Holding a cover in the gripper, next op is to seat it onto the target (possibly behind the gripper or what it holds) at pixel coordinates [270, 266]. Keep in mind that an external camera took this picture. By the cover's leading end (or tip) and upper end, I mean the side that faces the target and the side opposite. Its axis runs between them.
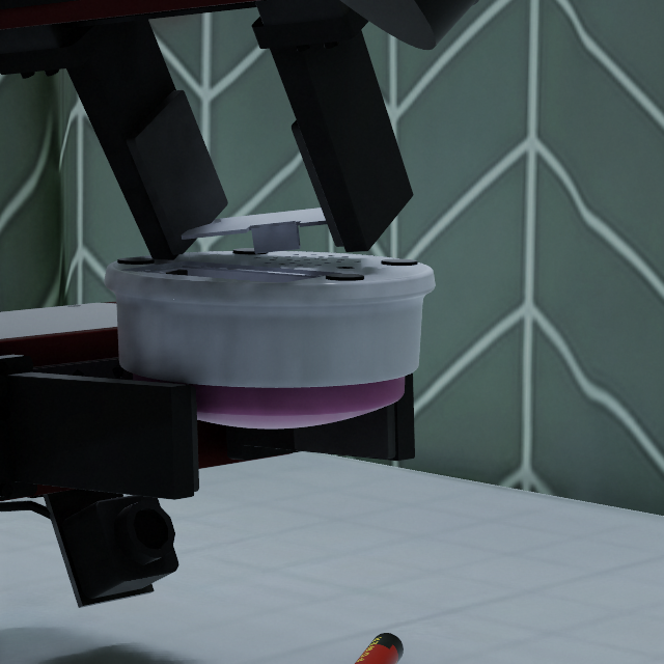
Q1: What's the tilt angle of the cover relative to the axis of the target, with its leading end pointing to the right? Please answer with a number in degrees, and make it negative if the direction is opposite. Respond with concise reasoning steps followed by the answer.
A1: Leading end at x=277, y=251
10 mm back along its center line: x=273, y=214
If it were straight, that would be at x=278, y=213
The difference has a component of 5.5 px to the left
At about 3.8 px/mm, that's 5.5 / 3.8 = 1.4 mm
Its upper end leans asin(1.4 / 10) = 8° that way, so its leading end points to the right
So: 8

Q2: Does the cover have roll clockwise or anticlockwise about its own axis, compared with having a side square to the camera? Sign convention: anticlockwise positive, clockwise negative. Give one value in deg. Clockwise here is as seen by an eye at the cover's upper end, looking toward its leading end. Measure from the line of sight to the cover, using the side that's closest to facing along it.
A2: -10

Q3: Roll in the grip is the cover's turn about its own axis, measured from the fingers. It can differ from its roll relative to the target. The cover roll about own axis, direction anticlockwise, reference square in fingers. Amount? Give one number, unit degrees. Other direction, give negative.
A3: 25
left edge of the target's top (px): x=106, y=262
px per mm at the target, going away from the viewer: 0.4
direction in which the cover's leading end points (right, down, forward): [0.12, 0.98, 0.16]
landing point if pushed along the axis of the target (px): x=277, y=264
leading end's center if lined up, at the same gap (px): x=270, y=252
